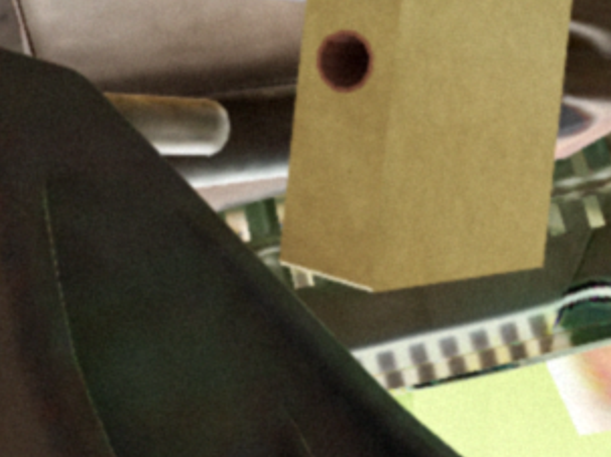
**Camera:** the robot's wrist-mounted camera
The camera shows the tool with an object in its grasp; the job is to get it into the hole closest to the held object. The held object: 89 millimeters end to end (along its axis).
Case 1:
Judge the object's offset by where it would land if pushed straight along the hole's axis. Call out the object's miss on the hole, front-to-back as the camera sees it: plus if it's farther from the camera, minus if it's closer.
-3.4 mm

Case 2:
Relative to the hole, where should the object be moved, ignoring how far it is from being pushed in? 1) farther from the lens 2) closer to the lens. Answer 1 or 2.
1

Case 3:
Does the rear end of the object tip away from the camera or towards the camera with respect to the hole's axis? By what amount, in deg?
1° away
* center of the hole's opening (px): (344, 60)
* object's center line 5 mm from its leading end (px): (171, 125)
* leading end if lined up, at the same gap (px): (183, 49)
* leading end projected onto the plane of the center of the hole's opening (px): (368, 128)
